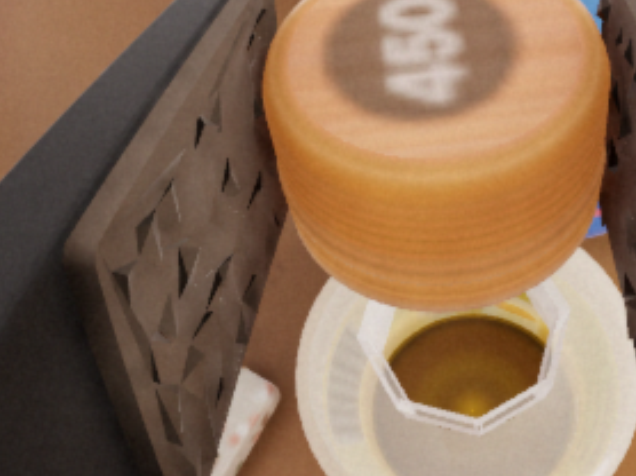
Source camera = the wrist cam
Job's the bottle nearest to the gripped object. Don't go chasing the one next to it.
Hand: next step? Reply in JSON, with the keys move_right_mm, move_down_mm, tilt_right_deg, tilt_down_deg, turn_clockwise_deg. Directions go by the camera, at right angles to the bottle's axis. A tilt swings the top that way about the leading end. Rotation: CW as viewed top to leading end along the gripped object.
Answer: {"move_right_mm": 1.7, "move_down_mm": 11.2, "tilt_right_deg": 1, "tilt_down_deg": 18, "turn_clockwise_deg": 0}
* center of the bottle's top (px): [464, 325]
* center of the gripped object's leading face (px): [443, 179]
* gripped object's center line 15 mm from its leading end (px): [435, 76]
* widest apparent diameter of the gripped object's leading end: 308 px
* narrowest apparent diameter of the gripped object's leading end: 243 px
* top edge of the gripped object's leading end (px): [447, 70]
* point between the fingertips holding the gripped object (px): [440, 81]
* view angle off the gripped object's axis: 38°
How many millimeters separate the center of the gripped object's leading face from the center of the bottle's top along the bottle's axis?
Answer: Can't tell exactly from nearly end-on: roughly 17 to 28 mm. A side view would help.
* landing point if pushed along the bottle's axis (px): [451, 239]
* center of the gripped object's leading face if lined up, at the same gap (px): [460, 285]
